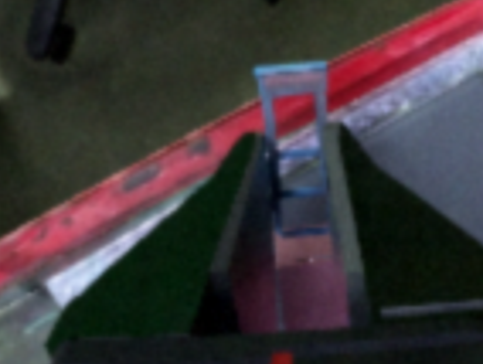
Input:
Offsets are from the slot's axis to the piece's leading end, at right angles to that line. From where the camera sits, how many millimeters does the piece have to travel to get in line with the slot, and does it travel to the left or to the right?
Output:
6 mm, to the right
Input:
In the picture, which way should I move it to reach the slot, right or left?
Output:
right
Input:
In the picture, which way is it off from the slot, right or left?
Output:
left
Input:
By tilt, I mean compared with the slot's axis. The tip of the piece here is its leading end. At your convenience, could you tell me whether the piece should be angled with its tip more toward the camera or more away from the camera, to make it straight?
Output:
Toward
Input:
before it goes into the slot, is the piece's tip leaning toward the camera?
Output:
no
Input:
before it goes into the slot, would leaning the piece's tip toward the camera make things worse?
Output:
no
